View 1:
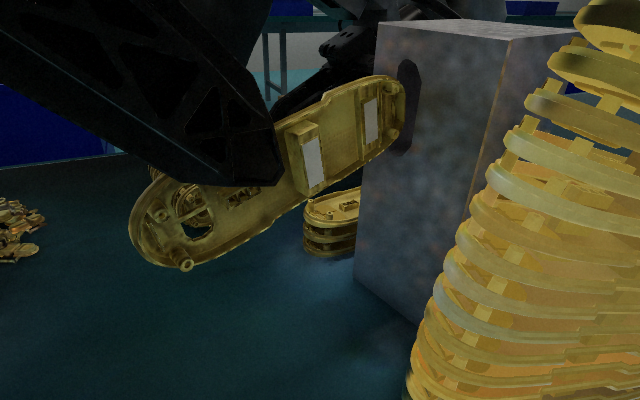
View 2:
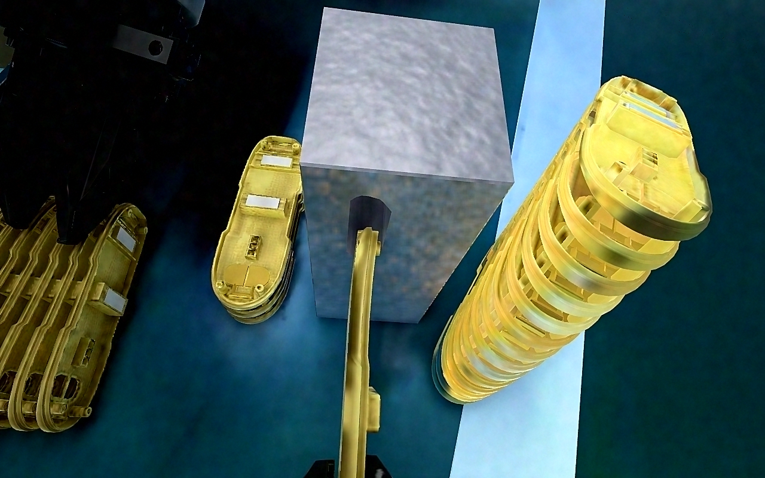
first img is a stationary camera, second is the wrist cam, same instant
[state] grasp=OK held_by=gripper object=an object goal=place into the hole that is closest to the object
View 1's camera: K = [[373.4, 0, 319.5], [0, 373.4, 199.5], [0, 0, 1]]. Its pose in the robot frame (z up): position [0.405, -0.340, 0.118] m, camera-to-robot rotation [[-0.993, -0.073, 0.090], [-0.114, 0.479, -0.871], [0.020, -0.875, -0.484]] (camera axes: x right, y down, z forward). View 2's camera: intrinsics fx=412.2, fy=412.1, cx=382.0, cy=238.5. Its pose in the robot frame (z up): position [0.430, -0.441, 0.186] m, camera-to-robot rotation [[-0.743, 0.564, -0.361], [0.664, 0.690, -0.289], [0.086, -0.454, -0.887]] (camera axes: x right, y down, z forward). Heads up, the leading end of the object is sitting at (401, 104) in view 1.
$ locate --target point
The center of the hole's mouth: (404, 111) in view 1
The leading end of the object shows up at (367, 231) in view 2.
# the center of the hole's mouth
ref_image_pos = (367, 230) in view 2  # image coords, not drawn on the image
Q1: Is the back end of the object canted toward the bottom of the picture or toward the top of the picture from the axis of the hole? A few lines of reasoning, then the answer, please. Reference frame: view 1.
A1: Leading end at (401, 104)
50 mm back along its center line: (295, 163)
If it were straight, that would be at (290, 130)
The difference has a component of 33.7 px toward the bottom of the picture
At about 3.4 px/mm, that's 33.7 / 3.4 = 9.9 mm
Its back end leans asin(9.9 / 50) = 11° that way, so its leading end points toward the top of the picture
=> down

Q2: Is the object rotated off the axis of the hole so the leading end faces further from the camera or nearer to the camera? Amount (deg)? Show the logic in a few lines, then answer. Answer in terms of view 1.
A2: If it were straight, the object would be seen about 40° from end-on
It's seen about 45° from end-on
Its back end leans 45 - 40 = 5° further from the camera, so its leading end points nearer to the camera
=> nearer, 5°

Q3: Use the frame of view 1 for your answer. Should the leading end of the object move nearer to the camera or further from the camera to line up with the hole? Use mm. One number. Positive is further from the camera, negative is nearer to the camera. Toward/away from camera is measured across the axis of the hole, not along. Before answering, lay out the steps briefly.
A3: View 1: leading end at (401, 104), hole at (404, 111)
View 2: leading end at (367, 231), hole at (367, 230)
Let g be the gap along the axis, d the offset away from view 1's camera, and s the offset downward in view 1
s ≈ -2.9 mm
In view 1 it looks 0.3 mm out along the axis: 0.64 g + 0.77 d + 0.01 s = 0.3
In view 2 it looks 0.0 mm across the axis (right is positive): -0.93 d + 0.37 s = 0.0
Solving: g = 1.9 mm, d = -1.2 mm
=> 1.2

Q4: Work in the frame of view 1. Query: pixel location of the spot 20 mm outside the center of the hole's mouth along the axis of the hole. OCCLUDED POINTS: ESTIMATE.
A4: (366, 121)

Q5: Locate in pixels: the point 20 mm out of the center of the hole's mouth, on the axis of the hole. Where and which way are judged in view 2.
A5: (363, 295)

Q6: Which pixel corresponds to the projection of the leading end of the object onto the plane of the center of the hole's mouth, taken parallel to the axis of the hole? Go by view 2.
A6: (367, 225)

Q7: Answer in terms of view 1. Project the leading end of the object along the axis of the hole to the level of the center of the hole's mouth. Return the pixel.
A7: (405, 103)

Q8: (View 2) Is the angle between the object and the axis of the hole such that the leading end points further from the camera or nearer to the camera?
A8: nearer

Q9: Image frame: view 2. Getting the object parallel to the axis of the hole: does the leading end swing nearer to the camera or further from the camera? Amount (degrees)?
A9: further, 12°
